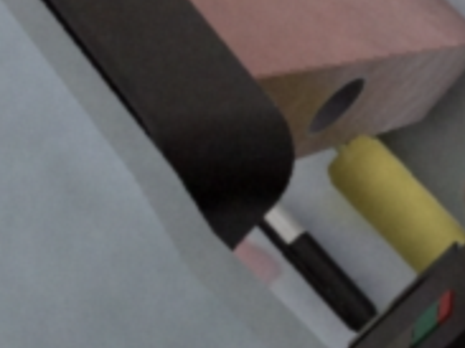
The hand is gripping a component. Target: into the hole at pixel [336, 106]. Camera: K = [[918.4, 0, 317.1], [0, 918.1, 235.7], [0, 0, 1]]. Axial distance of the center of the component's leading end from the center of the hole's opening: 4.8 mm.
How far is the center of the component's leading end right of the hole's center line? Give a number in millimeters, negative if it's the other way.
-5.1

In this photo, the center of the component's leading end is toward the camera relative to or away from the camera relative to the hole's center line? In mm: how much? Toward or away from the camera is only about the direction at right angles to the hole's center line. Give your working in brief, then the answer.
Leading end at (344, 152), hole at (336, 106)
Gap along the axis ≈ 4.8 mm
Pushed straight in, it lands at (328, 136)
Its miss has a component of 15.7 px away from the camera
Scale that way ≈ 1.37 px/mm
Offset = 15.7 / 1.37 = 11.5 mm
=> Away, 11.5 mm

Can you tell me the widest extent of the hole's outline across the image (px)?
76 px

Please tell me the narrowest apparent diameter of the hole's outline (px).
21 px

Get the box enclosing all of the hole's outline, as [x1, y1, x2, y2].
[308, 77, 364, 133]

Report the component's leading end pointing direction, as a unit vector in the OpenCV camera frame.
[-0.68, -0.72, 0.11]

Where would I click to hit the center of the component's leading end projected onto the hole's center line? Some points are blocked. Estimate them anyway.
(353, 123)
